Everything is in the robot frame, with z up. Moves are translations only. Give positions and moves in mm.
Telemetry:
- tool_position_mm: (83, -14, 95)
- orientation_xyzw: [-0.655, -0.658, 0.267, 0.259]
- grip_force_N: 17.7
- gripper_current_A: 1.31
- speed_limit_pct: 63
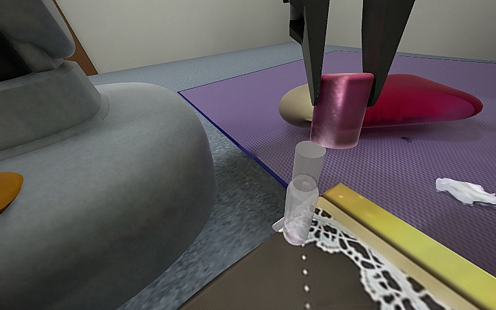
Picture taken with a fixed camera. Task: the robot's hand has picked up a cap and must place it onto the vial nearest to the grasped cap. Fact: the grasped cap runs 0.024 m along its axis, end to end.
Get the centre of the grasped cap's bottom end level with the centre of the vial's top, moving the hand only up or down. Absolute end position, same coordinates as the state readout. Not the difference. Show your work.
Now at (83, -14, 95)
Move by (0, 0, -6)
x: 83 + 0 = 83
y: -14 + 0 = -14
z: 95 - 6 = 89
So: (83, -14, 89)
